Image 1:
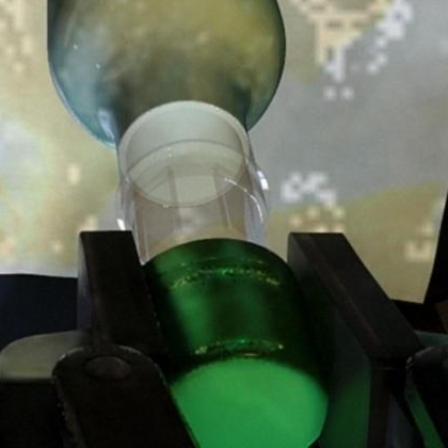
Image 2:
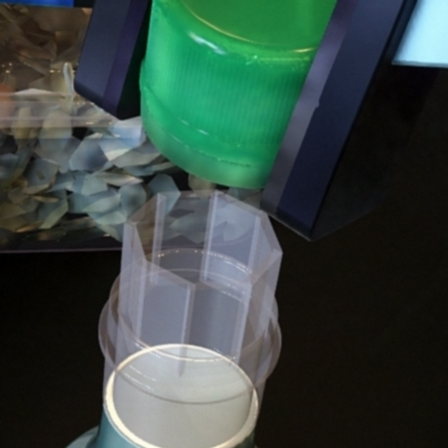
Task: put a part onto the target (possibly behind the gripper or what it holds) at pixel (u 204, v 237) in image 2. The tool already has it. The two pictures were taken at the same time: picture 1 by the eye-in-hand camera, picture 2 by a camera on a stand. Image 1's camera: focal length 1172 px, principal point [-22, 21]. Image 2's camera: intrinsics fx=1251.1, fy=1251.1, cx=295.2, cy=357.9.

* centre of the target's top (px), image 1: [206, 276]
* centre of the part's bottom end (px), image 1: [208, 303]
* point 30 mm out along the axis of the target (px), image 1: [232, 433]
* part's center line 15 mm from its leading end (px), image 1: [229, 389]
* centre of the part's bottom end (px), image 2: [239, 121]
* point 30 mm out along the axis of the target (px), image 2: [230, 37]
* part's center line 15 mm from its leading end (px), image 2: [257, 23]
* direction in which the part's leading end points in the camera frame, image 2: [-0.18, 0.63, 0.76]
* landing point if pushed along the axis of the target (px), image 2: [227, 205]
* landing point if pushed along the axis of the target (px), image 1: [197, 238]
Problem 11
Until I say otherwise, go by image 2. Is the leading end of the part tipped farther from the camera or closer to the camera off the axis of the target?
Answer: farther
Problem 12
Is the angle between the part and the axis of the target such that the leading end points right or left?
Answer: left
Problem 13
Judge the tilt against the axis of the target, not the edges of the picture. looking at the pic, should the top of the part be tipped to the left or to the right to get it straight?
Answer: left
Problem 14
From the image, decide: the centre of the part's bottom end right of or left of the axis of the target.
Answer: right
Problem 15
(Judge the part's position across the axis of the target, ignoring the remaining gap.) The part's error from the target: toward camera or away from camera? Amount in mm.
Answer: Away from camera, 7 mm.
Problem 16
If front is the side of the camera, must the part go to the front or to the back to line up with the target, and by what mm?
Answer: To the front, 7 mm.
